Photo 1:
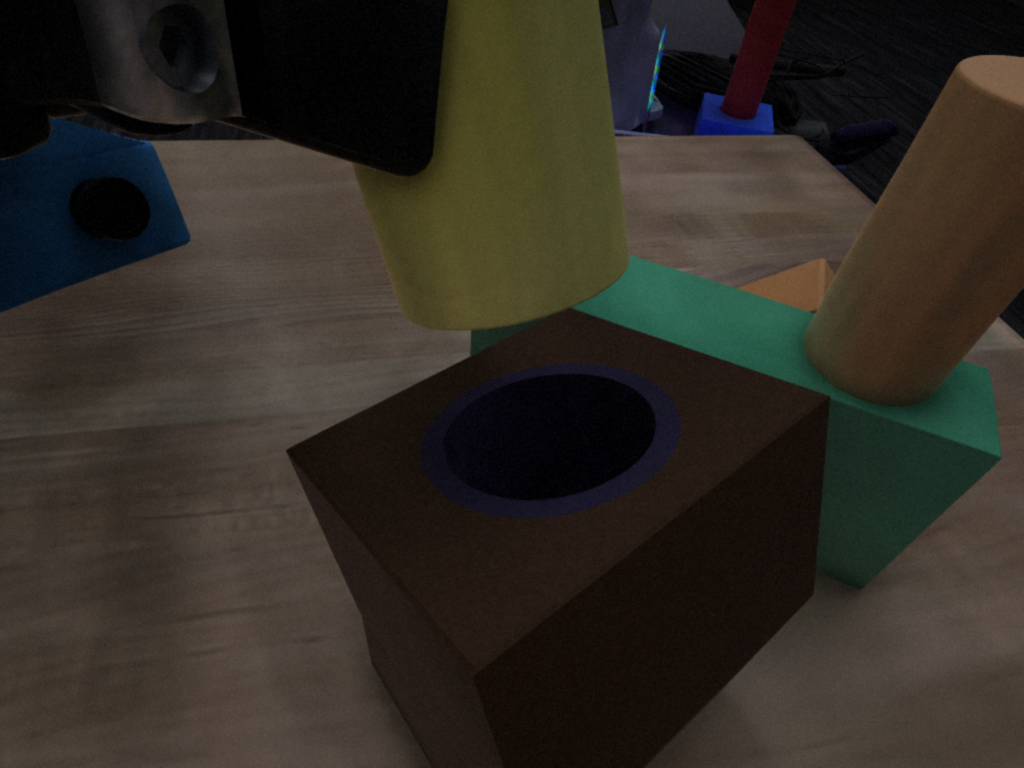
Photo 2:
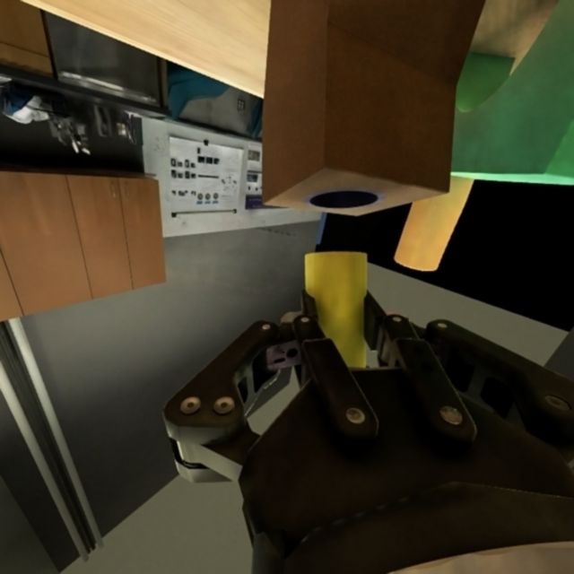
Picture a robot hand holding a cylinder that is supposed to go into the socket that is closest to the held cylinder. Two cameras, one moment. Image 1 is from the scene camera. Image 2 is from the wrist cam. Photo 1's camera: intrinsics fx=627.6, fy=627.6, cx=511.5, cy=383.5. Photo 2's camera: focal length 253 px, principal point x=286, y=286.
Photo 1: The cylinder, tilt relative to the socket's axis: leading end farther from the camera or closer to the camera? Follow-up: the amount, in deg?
Closer, 1.9 degrees

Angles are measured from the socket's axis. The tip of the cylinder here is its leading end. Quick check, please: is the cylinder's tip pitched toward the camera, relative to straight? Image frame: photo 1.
Yes

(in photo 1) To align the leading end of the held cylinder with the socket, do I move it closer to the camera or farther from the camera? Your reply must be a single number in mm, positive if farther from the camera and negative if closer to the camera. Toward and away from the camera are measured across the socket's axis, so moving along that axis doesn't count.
+3.6

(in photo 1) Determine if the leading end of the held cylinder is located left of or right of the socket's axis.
Left

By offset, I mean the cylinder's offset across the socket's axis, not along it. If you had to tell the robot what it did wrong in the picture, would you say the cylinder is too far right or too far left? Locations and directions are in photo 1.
I'd say it's too far left.

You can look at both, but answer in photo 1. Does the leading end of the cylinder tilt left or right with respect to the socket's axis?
Right

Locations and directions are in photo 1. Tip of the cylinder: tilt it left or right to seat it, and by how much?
Left by 2.2°
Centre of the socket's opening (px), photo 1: x=546, y=428
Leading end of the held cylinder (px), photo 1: x=511, y=279
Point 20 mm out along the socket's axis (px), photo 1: x=529, y=337
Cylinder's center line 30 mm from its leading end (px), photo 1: x=464, y=81
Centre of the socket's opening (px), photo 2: x=343, y=200
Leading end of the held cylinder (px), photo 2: x=335, y=254
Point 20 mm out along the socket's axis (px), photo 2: x=342, y=233
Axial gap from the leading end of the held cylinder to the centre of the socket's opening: 32.7 mm
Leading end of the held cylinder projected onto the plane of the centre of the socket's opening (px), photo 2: x=336, y=201
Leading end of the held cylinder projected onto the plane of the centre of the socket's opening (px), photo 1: x=543, y=439
